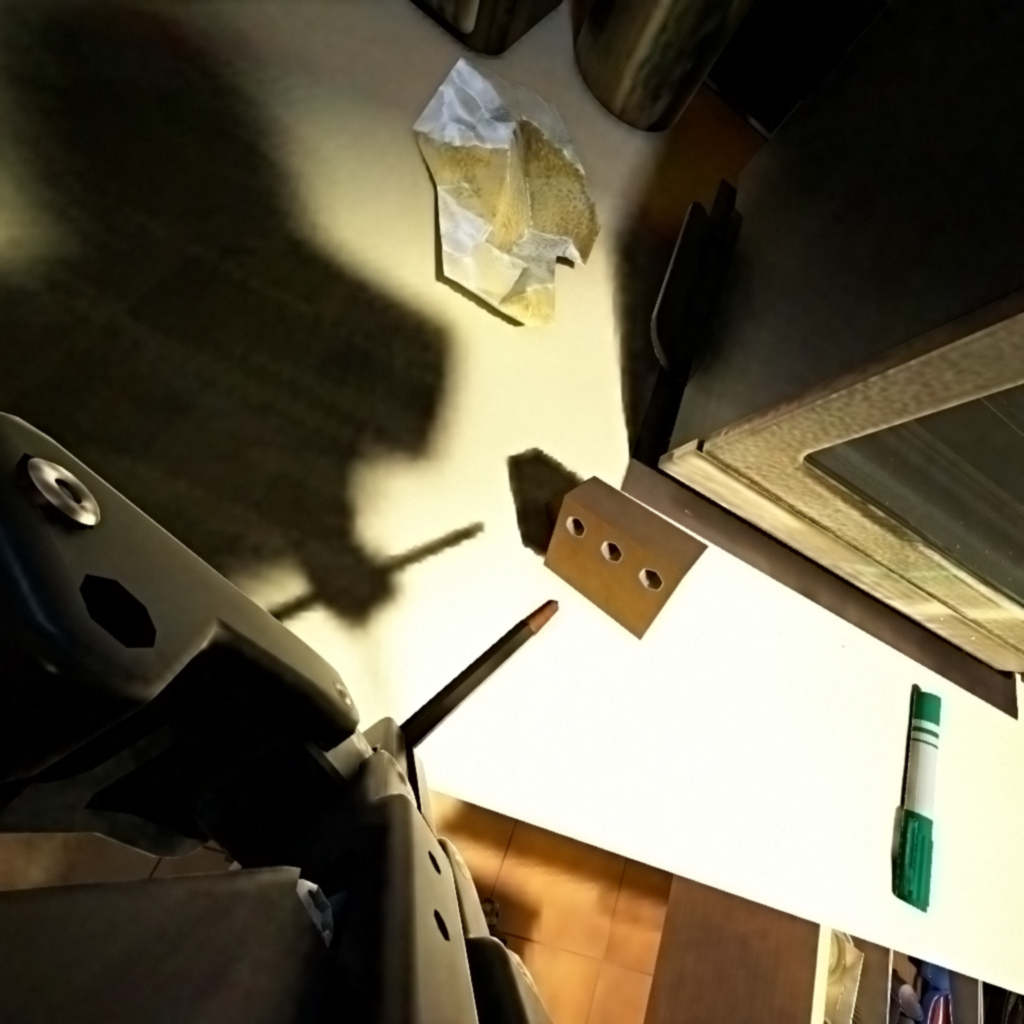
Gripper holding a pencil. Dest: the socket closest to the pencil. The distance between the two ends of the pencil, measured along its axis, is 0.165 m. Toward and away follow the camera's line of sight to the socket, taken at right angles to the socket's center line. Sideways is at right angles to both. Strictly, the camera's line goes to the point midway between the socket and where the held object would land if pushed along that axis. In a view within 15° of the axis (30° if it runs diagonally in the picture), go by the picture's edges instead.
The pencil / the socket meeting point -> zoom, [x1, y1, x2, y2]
[510, 520, 660, 670]
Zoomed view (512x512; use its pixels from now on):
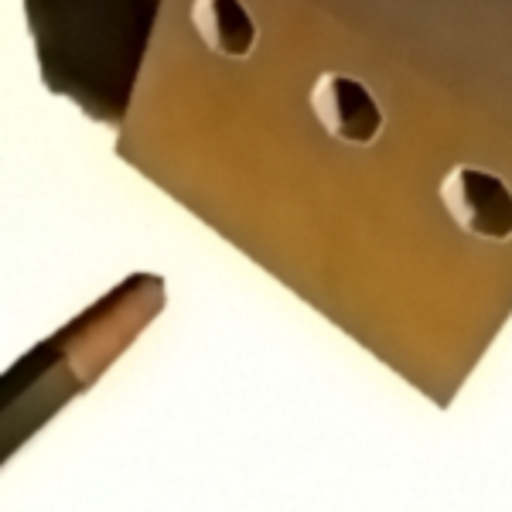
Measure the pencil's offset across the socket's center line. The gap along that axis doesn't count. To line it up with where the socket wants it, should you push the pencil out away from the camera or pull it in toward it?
Pull in
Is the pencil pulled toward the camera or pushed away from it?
pushed
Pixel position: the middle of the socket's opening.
(346, 108)
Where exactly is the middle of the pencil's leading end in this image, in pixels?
(164, 276)
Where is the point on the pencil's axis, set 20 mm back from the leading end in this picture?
(45, 384)
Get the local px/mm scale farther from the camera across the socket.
5.8
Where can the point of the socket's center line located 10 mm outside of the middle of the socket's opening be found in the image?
(302, 148)
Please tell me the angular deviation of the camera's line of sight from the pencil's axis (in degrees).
55°
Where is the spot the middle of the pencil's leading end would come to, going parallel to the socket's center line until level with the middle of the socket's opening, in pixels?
(330, 125)
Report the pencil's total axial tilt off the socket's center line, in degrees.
1°
